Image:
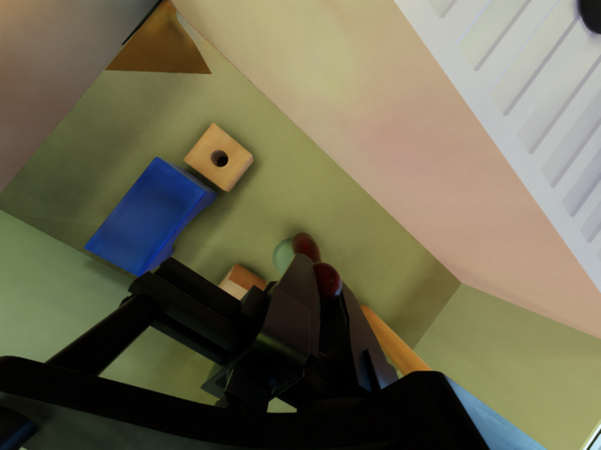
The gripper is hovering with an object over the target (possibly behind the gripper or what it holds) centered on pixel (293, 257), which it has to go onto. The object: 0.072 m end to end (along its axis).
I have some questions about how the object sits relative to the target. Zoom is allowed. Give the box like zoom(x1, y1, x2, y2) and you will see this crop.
zoom(220, 160, 350, 290)
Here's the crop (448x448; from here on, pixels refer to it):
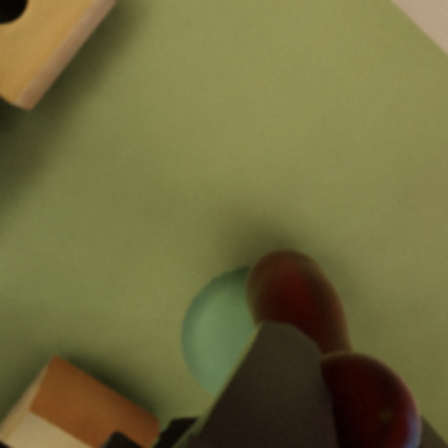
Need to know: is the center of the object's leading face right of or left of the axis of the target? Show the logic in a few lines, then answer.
Leading end at (282, 282), target at (253, 336)
Gap along the axis ≈ 3.3 mm
Pushed straight on, it lands at (279, 279)
Its miss has a component of 26.5 px right
Scale that way ≈ 4.14 px/mm
Offset = 26.5 / 4.14 = 6.4 mm
Final answer: right
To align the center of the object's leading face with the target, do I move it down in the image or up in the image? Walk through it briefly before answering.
Leading end at (282, 282), target at (253, 336)
Gap along the axis ≈ 3.3 mm
Pushed straight on, it lands at (279, 279)
Its miss has a component of 55.3 px up in the image
Scale that way ≈ 4.08 px/mm
Offset = 55.3 / 4.08 = 13.6 mm
Final answer: down
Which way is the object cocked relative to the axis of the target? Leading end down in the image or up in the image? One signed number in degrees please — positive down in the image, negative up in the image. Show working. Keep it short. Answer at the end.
Leading end at (282, 282)
50 mm back along its center line: (330, 378)
If it were straight, that would be at (351, 354)
The difference has a component of 23.4 px down in the image
At about 6.34 px/mm, that's 23.4 / 6.34 = 3.7 mm
Its back end leans asin(3.7 / 50) = 4° that way, so its leading end points up in the image
Final answer: -4
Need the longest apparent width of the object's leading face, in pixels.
75 px
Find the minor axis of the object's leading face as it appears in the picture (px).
70 px
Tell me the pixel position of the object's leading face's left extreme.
(245, 283)
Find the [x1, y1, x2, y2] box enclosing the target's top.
[181, 266, 322, 404]
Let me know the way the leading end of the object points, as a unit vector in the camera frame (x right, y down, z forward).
[-0.14, -0.20, 0.97]
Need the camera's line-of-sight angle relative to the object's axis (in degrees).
19 deg
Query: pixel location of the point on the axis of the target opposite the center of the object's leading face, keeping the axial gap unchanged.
(255, 340)
